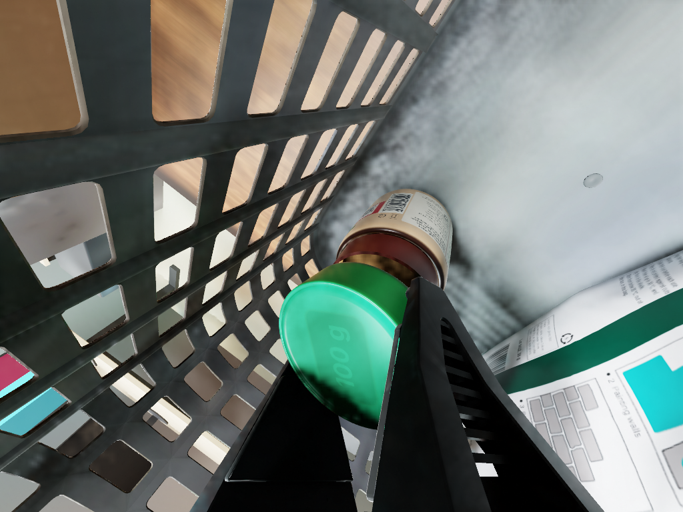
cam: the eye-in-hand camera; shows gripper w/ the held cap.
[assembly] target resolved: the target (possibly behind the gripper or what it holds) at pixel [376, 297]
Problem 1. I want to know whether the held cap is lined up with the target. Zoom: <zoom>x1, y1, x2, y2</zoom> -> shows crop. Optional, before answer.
<zoom>260, 190, 540, 470</zoom>
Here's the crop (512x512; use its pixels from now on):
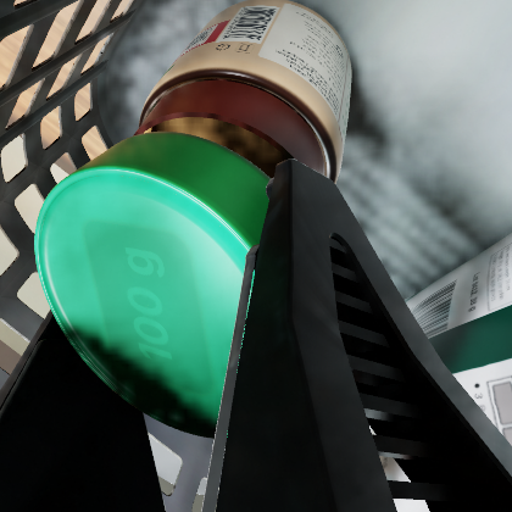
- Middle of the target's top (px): (212, 196)
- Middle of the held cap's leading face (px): (187, 258)
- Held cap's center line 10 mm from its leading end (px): (167, 281)
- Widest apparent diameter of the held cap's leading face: 284 px
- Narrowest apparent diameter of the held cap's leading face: 198 px
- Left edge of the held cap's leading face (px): (85, 187)
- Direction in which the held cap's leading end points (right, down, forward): [0.53, -0.31, 0.79]
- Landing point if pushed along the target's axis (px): (217, 191)

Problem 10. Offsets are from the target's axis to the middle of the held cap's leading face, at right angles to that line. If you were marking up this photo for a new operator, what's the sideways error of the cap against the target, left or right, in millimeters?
Right, 1 mm

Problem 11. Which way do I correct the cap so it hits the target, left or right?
left

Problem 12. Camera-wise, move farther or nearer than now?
Farther

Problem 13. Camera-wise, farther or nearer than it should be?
Nearer

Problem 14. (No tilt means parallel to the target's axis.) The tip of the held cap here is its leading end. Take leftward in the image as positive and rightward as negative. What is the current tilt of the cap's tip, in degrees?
-12°

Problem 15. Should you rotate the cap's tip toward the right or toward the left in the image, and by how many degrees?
Toward the left, 12°

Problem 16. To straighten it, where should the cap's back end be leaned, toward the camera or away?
It should be leaned away from the camera.

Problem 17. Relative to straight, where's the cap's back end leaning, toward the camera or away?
It's leaning toward the camera.
